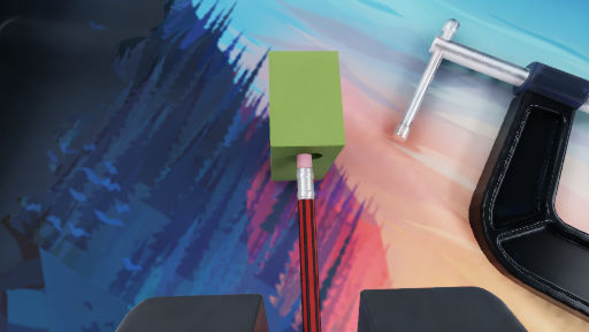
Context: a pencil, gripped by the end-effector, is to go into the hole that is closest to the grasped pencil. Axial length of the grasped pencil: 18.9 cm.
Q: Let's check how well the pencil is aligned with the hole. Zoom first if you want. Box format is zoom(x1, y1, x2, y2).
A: zoom(250, 120, 370, 240)
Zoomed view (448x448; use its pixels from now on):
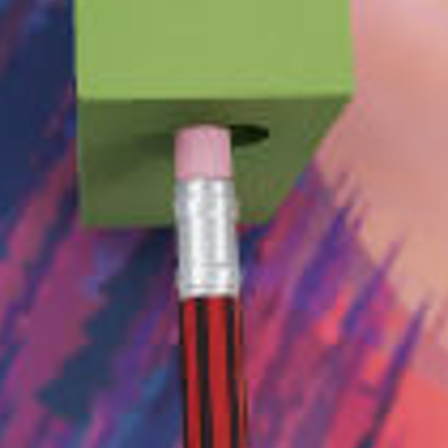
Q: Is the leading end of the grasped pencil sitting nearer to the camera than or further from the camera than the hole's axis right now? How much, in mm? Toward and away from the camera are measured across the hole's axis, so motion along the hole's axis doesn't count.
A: nearer, 6.1 mm
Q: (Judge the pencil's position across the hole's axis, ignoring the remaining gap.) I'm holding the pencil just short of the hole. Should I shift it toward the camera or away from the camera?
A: I should shift it away from the camera.
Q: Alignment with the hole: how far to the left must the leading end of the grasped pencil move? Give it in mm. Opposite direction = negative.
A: -3.3
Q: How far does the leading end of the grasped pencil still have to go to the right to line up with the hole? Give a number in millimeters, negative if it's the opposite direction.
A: +3.3
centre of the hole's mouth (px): [227, 136]
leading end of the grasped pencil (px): [202, 130]
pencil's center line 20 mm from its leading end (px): [209, 282]
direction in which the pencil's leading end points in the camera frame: [-0.04, -0.98, 0.20]
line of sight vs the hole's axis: 74.0°
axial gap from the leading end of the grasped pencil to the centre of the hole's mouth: 0.9 mm
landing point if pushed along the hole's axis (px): [202, 124]
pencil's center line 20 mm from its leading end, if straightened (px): [209, 281]
